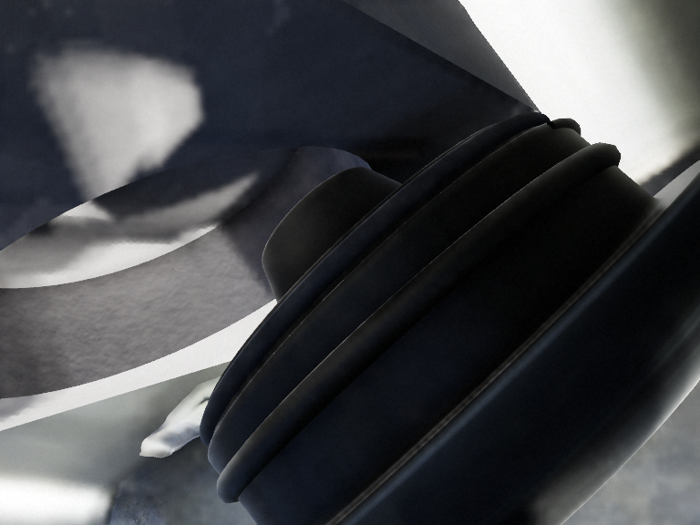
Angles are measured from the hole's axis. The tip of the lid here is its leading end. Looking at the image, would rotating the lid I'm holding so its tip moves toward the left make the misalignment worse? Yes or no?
Yes
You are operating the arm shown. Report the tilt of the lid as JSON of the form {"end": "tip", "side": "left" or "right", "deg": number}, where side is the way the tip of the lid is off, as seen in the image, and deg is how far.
{"end": "tip", "side": "left", "deg": 12}
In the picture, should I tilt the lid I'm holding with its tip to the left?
No
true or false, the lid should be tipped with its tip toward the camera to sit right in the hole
true
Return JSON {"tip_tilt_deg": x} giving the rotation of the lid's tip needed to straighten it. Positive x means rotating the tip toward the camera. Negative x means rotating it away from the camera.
{"tip_tilt_deg": 2}
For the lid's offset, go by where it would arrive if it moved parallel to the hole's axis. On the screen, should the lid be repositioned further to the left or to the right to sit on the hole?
It should be repositioned further to the left.
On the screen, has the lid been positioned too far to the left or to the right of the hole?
It has been positioned too far to the right.
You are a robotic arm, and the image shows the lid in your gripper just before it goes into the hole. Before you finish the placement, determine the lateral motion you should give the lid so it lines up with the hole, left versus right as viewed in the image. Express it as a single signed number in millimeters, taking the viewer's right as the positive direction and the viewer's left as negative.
-25.4 mm
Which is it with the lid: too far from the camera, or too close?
Too close to the camera, 7.6 mm.
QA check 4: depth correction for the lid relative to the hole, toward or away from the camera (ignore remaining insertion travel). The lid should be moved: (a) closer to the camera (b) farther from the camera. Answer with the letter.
b
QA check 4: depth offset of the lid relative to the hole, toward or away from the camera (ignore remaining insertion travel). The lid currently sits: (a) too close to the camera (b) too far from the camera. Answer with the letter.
a
